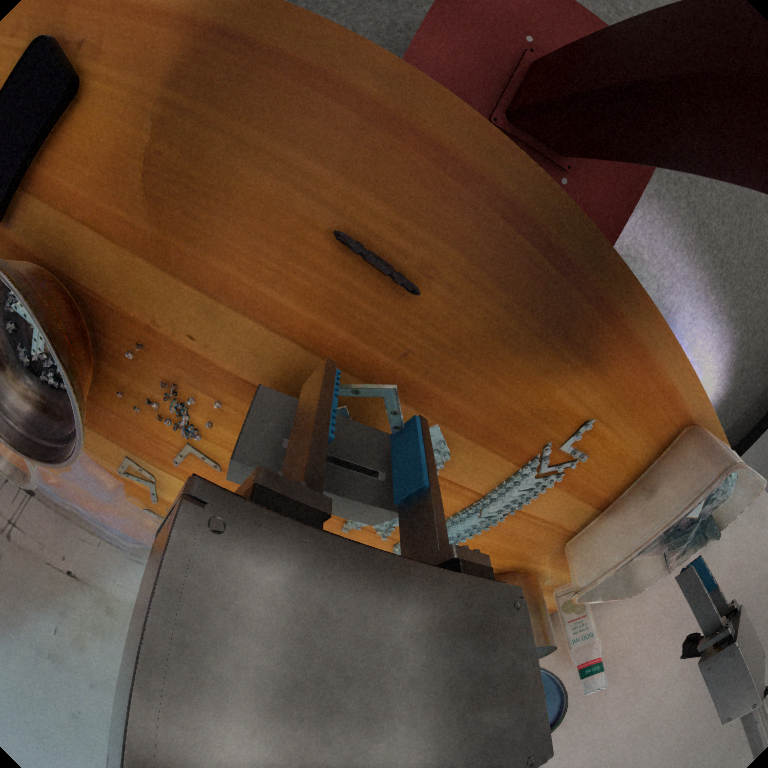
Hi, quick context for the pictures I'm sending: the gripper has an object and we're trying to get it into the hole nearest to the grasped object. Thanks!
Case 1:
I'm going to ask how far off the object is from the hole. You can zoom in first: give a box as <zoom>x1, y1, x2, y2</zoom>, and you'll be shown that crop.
<zoom>230, 330, 440, 540</zoom>
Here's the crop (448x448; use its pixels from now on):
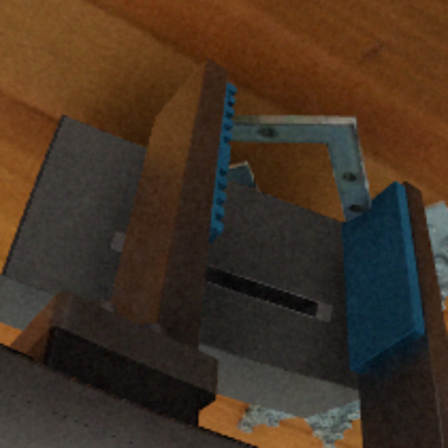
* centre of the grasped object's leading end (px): (270, 180)
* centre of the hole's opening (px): (225, 279)
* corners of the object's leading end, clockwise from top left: (185, 132), (349, 217), (348, 224), (183, 138)
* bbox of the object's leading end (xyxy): [183, 132, 349, 224]
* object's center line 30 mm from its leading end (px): (341, 130)
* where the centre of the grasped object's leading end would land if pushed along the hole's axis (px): (242, 210)
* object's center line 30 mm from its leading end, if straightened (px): (321, 125)
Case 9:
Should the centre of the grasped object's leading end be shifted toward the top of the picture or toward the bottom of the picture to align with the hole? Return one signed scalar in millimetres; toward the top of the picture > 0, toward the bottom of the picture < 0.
-21.0
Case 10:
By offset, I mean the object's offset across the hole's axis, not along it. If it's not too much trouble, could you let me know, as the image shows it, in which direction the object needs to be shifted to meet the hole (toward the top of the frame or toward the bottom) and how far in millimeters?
Toward the bottom of the frame, 21.0 mm
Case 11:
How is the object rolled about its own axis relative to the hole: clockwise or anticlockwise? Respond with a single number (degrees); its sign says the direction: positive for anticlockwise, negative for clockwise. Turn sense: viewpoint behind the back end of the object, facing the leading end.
-1
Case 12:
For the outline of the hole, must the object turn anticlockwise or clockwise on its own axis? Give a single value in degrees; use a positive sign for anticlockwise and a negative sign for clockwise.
1
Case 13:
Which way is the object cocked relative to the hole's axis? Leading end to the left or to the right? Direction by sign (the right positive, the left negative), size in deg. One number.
-10
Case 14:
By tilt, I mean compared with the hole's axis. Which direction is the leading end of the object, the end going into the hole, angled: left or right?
left
